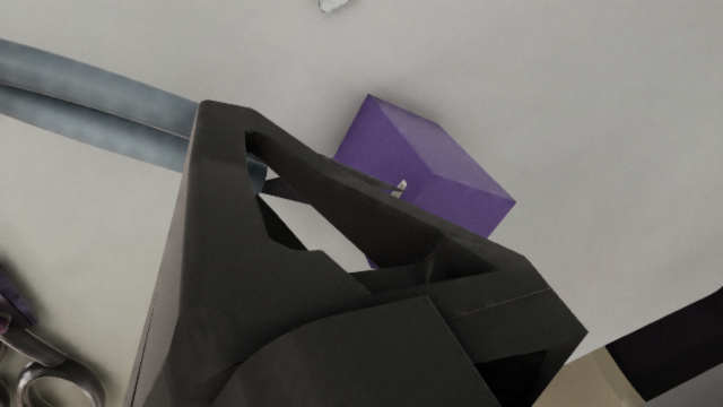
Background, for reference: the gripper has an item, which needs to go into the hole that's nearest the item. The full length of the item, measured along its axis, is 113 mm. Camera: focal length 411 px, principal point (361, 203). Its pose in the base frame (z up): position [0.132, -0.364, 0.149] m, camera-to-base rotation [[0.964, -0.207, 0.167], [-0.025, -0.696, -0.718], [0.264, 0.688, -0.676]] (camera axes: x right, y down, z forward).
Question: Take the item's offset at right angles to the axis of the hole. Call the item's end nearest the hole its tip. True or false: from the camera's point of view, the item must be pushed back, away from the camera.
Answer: True
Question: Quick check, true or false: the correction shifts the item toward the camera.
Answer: False
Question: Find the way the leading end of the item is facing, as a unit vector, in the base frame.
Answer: [0.84, -0.53, 0.12]
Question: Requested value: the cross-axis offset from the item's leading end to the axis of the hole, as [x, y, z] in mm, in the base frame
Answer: [-3.1, -4.7, -8.9]
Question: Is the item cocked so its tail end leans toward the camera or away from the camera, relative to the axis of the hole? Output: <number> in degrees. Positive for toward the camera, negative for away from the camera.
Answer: -6.1
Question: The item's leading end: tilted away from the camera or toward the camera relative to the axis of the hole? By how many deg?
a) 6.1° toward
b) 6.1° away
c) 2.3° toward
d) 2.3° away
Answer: a
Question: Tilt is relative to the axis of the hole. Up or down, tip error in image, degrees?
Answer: Down 3.1°
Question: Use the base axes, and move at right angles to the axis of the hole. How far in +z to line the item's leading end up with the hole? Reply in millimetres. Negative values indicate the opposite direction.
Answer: -8.9
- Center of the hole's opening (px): (390, 203)
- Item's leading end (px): (393, 206)
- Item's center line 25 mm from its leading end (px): (324, 183)
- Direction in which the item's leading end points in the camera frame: [0.85, 0.28, 0.44]
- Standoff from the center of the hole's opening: 5.9 mm
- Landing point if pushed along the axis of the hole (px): (407, 210)
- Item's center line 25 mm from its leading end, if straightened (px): (326, 189)
